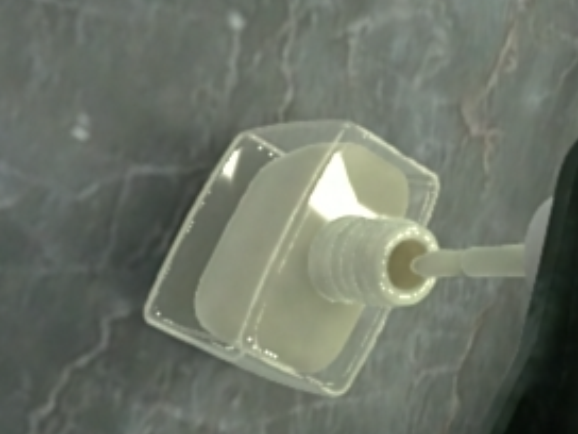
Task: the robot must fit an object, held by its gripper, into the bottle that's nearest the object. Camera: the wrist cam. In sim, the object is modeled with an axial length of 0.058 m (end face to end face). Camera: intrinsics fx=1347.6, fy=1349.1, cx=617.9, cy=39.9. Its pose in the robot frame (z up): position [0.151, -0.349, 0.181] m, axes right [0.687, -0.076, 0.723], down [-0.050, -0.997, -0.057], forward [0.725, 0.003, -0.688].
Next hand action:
Swing the object's tail end 5° toward the bottom of the picture and 3° nearer to the camera, pivoting on its leading end. Then guide it straight in.
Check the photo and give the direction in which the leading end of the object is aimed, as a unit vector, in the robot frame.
[-0.07, -0.07, -1.00]
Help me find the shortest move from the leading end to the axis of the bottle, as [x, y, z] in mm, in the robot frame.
[0.4, -0.3, 0.0]
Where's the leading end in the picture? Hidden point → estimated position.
[417, 264]
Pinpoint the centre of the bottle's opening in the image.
[409, 265]
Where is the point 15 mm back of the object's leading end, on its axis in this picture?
[497, 261]
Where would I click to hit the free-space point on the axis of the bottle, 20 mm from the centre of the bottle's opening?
[509, 274]
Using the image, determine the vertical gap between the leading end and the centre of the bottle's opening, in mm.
2.3 mm
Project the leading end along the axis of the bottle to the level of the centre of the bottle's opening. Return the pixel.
[406, 263]
